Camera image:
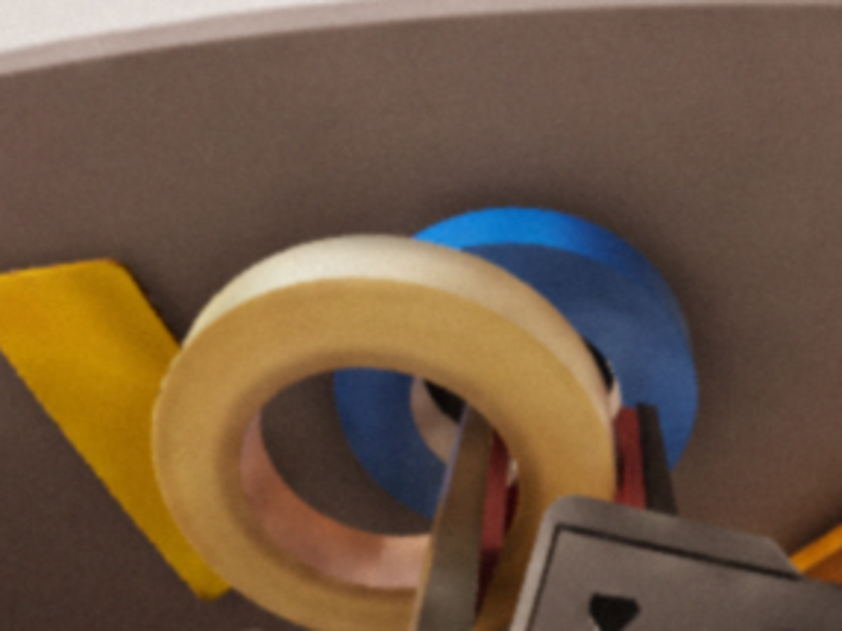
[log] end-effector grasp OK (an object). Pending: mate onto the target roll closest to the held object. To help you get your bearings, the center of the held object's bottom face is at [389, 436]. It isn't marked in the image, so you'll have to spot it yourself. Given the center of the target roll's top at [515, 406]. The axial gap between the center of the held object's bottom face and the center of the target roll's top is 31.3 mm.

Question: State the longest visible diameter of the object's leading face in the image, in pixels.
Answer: 441
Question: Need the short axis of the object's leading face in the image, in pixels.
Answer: 354
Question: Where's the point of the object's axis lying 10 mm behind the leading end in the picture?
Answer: [380, 475]
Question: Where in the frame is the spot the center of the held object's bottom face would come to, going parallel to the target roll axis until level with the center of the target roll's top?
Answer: [412, 335]
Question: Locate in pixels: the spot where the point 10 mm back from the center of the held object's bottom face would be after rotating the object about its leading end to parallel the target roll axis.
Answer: [380, 475]
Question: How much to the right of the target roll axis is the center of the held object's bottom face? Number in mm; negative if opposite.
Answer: -21
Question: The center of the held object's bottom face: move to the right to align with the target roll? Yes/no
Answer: yes
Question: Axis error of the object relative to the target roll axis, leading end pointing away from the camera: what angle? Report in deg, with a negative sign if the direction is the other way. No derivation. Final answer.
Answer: 0.6
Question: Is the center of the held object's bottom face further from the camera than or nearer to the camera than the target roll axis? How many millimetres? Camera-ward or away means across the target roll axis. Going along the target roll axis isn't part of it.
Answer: 13 mm nearer
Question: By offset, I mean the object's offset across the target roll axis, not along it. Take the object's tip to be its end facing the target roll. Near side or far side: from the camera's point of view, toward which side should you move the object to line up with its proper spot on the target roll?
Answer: Far side
